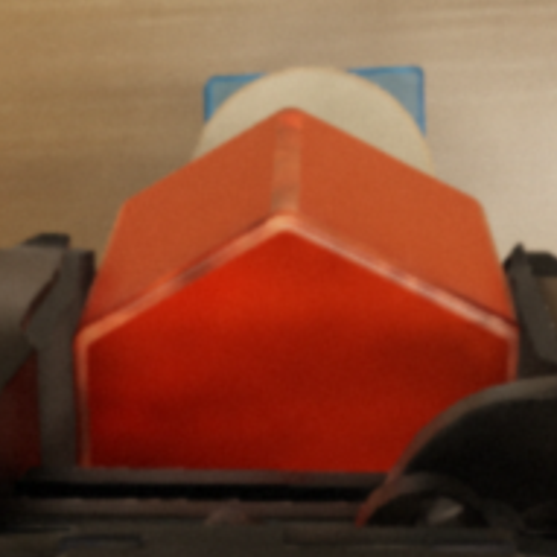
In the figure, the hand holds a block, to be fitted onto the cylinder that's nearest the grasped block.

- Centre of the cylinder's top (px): [309, 195]
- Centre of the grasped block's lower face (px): [299, 299]
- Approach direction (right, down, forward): [0.07, -0.15, 0.99]
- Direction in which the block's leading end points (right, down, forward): [0.03, -0.37, 0.93]
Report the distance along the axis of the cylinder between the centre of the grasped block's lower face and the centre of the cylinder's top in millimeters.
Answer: Hard to tell from nearly end-on: probably 4 to 25 mm. A side view would settle it.
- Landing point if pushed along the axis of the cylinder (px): [307, 285]
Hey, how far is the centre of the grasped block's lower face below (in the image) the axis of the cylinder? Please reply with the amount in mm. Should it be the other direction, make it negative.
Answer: +10
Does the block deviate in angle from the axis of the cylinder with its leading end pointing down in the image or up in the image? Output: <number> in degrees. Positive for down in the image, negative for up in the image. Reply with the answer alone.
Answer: -13.1
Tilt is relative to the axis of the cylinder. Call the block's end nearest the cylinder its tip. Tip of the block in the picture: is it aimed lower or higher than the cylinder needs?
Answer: higher
